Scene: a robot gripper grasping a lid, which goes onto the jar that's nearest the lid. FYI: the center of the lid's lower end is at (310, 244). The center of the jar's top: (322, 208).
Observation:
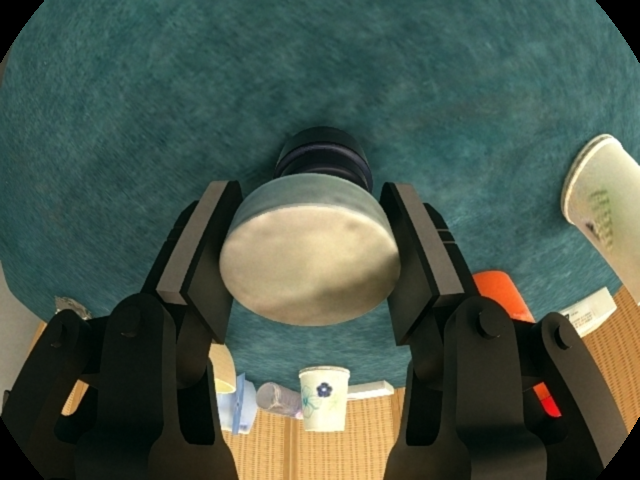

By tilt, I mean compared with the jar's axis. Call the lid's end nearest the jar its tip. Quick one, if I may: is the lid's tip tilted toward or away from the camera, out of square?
Away
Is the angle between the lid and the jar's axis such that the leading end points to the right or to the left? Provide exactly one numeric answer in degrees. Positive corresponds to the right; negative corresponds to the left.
-1
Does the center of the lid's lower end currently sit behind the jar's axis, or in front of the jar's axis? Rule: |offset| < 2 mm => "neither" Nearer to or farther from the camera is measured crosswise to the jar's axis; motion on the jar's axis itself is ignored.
In front
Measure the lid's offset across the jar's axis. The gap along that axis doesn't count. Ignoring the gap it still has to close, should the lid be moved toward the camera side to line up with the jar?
No
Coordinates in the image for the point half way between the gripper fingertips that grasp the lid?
(310, 219)
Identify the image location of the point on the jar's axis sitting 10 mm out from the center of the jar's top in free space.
(322, 227)
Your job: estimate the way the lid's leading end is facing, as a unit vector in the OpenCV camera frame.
[-0.02, -0.67, 0.74]
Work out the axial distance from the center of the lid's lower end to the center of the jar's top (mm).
26.4 mm
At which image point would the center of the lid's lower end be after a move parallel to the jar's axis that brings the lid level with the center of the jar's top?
(313, 187)
